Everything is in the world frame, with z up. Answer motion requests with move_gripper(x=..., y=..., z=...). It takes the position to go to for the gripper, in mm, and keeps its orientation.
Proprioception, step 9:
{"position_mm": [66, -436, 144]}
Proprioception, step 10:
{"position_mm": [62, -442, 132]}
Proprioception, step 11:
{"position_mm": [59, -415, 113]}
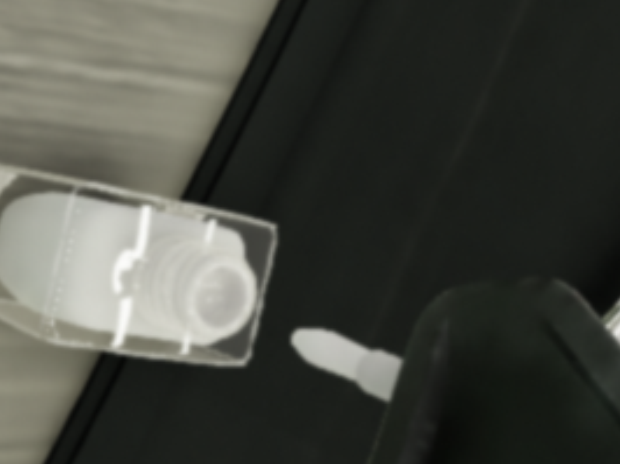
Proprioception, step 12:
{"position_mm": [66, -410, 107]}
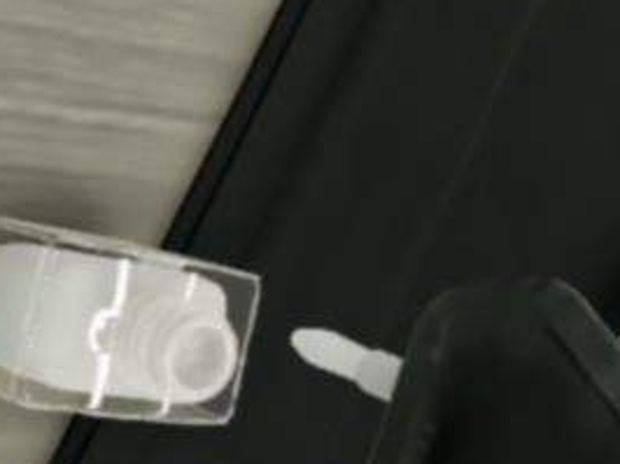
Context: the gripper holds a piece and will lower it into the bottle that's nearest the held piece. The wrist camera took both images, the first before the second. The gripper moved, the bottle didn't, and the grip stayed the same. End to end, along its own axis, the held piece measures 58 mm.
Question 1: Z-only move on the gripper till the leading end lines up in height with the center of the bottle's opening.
move_gripper(x=66, y=-410, z=91)
